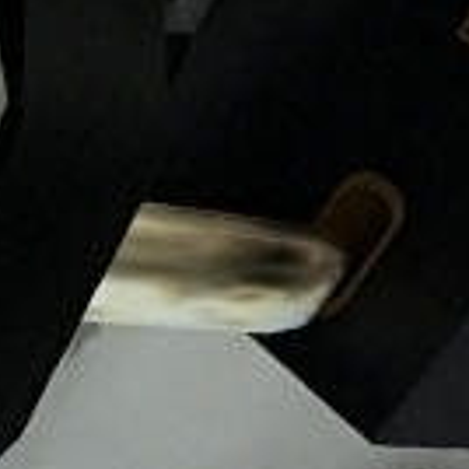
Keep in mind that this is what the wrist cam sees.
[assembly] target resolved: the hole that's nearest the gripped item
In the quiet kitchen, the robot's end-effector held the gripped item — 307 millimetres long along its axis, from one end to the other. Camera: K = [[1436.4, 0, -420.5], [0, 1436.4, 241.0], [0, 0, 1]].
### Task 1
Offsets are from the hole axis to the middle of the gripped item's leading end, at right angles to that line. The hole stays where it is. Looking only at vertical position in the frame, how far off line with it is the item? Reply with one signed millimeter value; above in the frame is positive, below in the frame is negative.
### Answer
-6.7 mm
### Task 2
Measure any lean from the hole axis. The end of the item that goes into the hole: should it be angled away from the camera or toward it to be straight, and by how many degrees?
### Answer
Toward the camera, 3.2°
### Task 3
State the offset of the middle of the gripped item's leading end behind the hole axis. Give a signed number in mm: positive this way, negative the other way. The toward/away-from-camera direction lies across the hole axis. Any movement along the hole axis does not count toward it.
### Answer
+2.5
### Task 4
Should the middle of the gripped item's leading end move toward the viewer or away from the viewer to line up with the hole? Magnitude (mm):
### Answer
2.5 mm toward
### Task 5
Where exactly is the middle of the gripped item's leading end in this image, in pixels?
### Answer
(317, 282)
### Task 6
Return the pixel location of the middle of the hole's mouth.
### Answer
(341, 245)
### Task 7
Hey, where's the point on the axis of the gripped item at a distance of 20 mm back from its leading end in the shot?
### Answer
(242, 274)
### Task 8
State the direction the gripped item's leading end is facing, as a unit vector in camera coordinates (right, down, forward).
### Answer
[0.86, 0.08, 0.51]
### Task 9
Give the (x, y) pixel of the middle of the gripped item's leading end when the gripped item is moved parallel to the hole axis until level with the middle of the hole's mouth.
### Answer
(320, 283)
